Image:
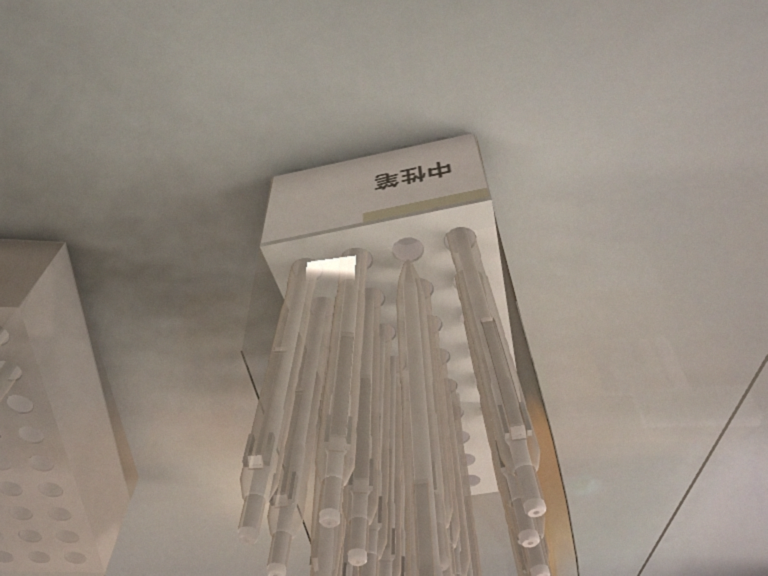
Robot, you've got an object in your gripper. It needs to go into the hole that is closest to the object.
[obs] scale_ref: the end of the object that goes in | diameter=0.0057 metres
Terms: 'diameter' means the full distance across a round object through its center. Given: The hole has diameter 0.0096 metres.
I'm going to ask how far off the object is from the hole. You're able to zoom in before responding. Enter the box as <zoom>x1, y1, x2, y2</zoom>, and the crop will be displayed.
<zoom>350, 200, 470, 320</zoom>
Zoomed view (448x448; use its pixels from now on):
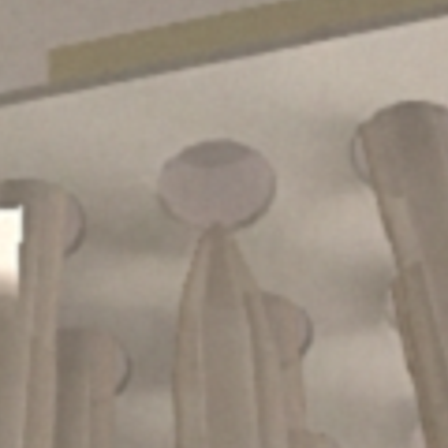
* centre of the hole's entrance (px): [216, 187]
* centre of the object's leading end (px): [215, 222]
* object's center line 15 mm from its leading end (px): [223, 339]
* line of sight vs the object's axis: 40°
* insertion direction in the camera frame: [-0.02, -0.67, 0.75]
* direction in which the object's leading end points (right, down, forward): [-0.02, -0.68, 0.73]
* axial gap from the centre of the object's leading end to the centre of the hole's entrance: 1.4 mm
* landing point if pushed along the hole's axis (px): [215, 212]

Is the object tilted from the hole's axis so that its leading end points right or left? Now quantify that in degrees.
0°

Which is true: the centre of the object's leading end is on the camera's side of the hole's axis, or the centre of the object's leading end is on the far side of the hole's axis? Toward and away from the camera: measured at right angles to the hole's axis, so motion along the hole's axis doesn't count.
far side

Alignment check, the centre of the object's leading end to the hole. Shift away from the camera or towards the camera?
towards
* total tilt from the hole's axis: 1°
